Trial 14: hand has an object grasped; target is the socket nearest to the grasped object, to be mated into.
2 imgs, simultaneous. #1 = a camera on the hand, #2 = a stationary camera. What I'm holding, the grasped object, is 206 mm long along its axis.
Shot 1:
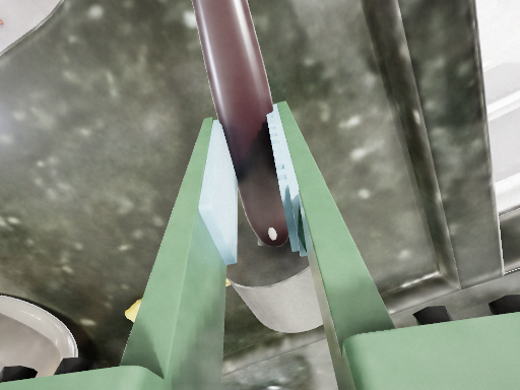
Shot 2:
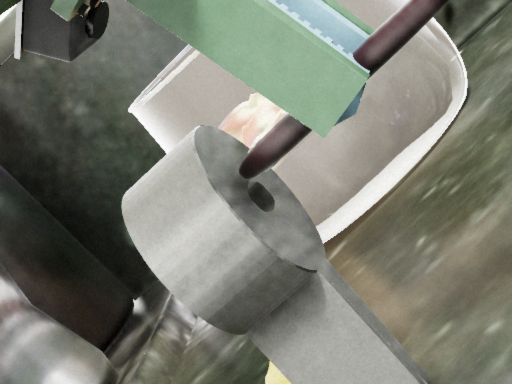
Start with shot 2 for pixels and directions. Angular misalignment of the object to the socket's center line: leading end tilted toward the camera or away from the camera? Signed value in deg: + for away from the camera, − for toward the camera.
14
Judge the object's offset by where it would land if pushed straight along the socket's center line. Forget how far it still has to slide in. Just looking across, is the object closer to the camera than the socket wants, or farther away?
closer
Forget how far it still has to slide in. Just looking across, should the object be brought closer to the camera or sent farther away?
farther away
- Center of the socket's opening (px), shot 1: [274, 235]
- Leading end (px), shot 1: [276, 244]
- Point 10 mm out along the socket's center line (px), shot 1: [266, 220]
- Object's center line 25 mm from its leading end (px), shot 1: [265, 198]
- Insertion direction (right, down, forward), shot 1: [0.44, 0.78, 0.44]
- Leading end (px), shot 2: [244, 173]
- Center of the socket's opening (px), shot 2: [261, 196]
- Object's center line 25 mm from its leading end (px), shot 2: [295, 126]
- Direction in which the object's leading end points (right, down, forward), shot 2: [-0.63, 0.57, 0.53]
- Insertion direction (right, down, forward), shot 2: [-0.71, 0.64, 0.30]
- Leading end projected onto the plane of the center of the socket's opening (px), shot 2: [241, 176]
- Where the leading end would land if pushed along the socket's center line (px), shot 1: [278, 246]
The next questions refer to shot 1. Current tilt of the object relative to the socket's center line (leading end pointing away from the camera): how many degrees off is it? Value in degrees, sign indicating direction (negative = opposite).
6
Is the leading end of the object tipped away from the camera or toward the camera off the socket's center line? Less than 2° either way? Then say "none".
Away
